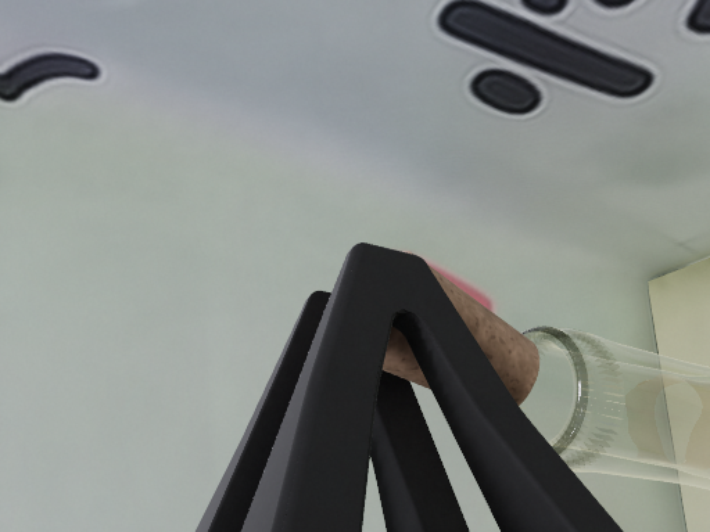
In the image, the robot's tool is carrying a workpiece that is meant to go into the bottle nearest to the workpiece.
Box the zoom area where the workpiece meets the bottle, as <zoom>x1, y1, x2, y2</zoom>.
<zoom>430, 270, 630, 470</zoom>
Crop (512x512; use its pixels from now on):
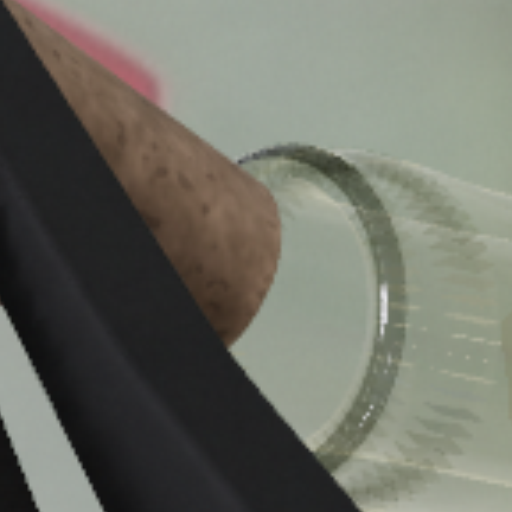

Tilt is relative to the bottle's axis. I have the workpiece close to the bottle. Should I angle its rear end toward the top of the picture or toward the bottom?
Bottom

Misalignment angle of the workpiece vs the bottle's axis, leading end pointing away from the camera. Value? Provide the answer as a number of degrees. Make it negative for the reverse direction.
-10
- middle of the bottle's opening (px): (259, 311)
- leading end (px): (214, 279)
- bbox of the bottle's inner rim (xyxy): [168, 175, 362, 450]
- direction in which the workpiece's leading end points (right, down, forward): [0.84, 0.48, 0.25]
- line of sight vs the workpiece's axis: 60°
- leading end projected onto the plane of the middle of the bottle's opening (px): (263, 289)
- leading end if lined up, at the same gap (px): (210, 302)
